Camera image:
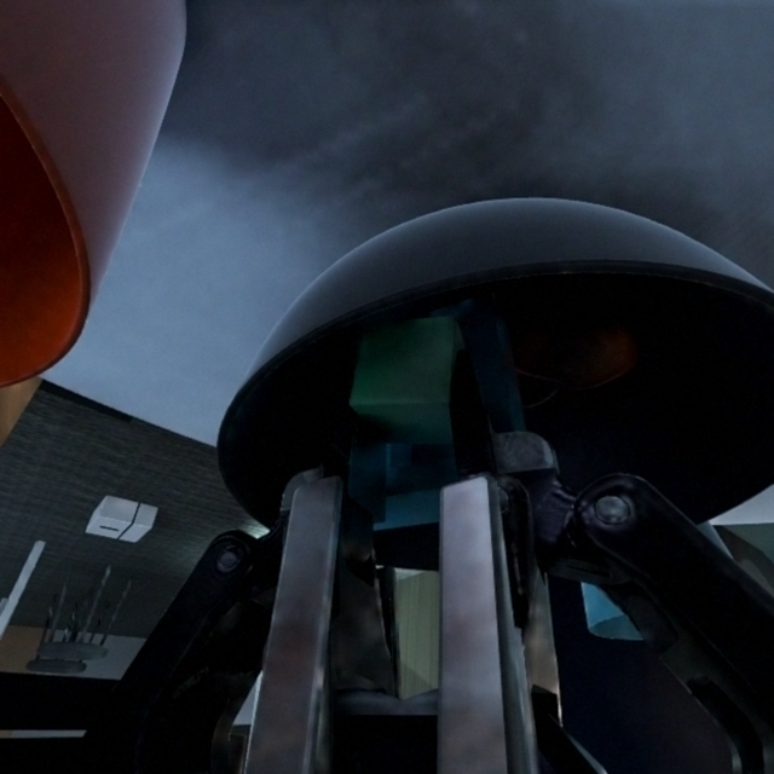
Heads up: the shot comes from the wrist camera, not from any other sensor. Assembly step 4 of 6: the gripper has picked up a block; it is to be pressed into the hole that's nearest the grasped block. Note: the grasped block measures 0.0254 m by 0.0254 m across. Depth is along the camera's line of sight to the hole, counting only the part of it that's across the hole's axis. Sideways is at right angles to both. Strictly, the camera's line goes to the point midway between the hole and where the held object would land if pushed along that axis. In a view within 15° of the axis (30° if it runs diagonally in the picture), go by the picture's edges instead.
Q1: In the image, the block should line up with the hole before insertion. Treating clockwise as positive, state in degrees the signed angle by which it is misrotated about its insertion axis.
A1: +8°
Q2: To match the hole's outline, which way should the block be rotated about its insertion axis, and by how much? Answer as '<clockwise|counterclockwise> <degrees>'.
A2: counterclockwise 8
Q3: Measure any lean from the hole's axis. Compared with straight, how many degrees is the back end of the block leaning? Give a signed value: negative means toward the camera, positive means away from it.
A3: -9°
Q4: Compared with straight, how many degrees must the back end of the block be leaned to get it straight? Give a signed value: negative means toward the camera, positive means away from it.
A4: +9°
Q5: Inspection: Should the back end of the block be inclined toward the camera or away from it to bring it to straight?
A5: The back end should be inclined 9° away from the camera.
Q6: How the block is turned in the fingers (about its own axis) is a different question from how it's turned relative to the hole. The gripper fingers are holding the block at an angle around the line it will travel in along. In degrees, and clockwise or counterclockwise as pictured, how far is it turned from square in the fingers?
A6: 10 degrees, clockwise
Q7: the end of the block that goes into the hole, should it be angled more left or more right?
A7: right
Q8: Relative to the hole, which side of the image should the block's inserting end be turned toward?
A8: Right
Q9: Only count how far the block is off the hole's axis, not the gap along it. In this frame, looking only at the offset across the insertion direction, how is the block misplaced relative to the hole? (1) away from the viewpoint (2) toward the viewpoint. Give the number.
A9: 1
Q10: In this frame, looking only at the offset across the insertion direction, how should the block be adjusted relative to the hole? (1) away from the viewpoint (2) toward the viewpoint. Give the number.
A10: 2
